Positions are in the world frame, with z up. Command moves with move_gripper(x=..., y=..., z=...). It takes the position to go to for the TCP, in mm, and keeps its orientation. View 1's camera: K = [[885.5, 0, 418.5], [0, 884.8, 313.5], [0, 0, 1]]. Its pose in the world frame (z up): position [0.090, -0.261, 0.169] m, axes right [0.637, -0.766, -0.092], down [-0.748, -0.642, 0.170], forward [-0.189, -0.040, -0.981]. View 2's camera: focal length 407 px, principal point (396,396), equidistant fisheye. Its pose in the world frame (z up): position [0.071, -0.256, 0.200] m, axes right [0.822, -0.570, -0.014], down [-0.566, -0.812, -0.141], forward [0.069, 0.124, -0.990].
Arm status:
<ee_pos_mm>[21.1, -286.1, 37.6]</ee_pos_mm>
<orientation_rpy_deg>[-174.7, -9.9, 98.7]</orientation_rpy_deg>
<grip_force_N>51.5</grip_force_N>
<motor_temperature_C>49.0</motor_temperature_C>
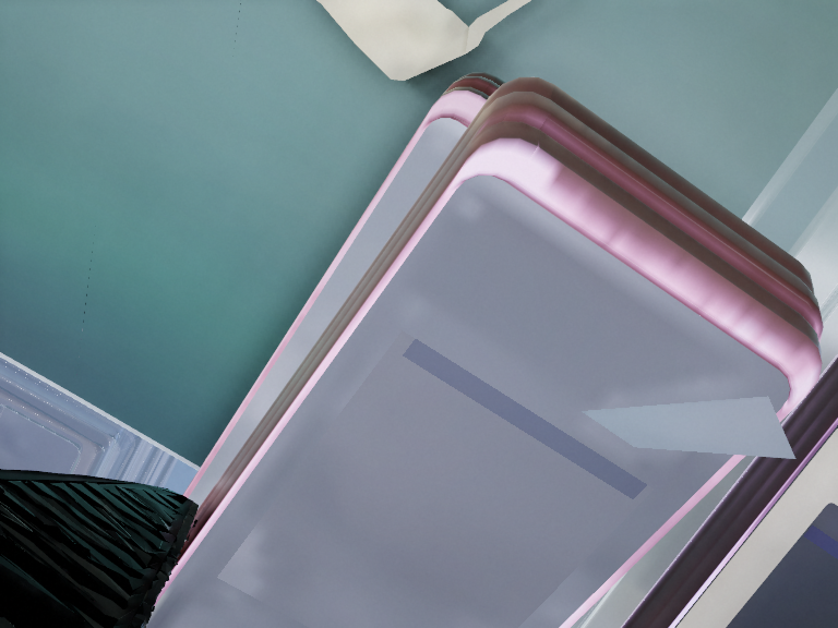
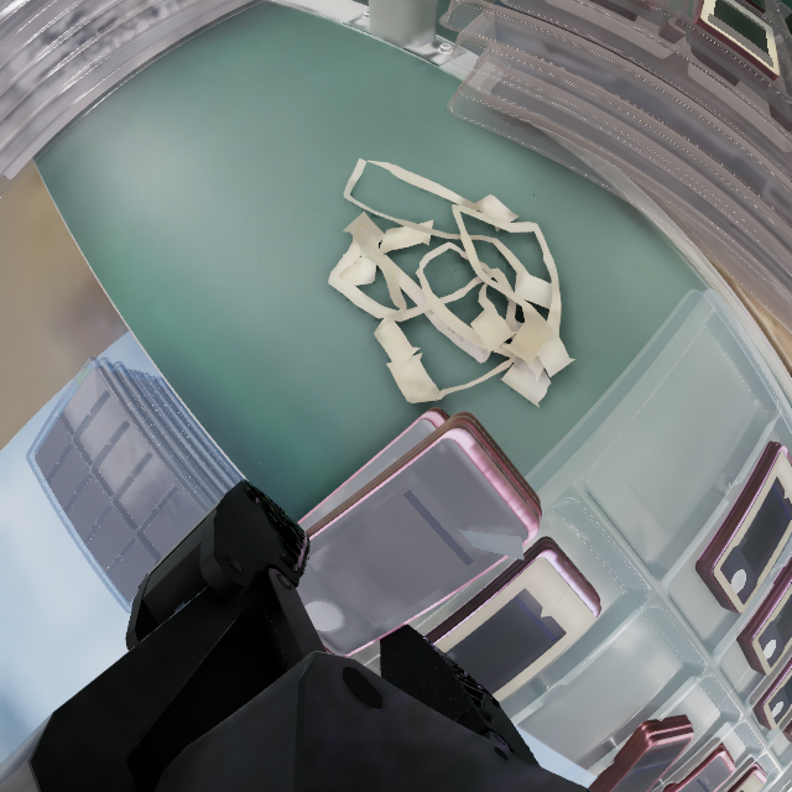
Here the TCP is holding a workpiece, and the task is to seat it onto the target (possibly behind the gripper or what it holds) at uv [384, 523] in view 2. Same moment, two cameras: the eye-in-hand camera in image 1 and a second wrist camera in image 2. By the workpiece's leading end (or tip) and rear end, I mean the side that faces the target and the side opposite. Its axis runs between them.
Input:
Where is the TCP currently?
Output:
[21.1, -286.1, 37.6]
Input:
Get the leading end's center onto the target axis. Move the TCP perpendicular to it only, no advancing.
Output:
move_gripper(x=17.4, y=-280.0, z=37.6)
